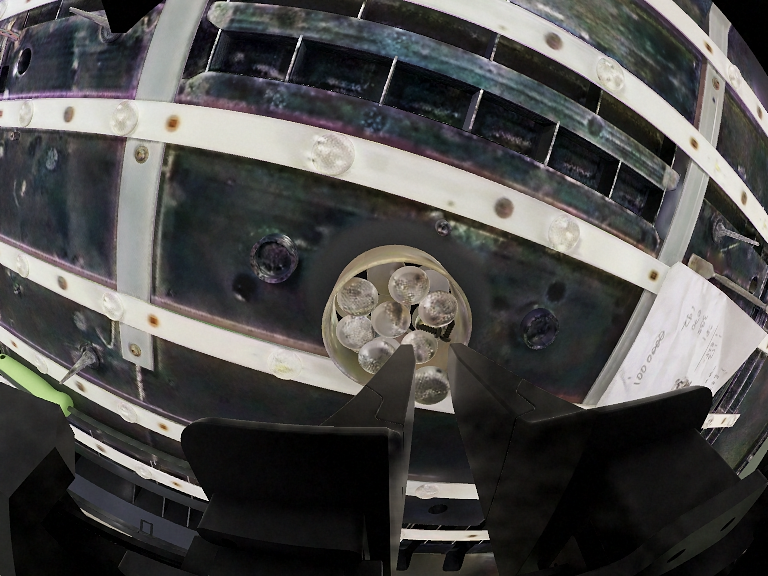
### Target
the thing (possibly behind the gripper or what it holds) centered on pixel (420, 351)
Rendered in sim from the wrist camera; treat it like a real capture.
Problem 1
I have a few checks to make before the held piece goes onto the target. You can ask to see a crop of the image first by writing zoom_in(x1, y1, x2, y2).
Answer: zoom_in(380, 320, 490, 430)
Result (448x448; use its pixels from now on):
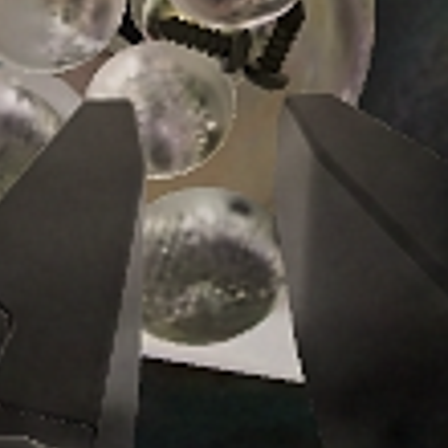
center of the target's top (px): (163, 128)
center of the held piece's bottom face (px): (199, 262)
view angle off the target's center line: 33°
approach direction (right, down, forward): [-0.03, -0.36, 0.93]
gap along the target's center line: 21.8 mm
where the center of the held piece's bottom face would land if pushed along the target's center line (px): (168, 129)
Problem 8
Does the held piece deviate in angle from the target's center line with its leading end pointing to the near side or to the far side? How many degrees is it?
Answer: 4° to the far side
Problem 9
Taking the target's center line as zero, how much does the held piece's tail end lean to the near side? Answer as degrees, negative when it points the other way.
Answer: +4
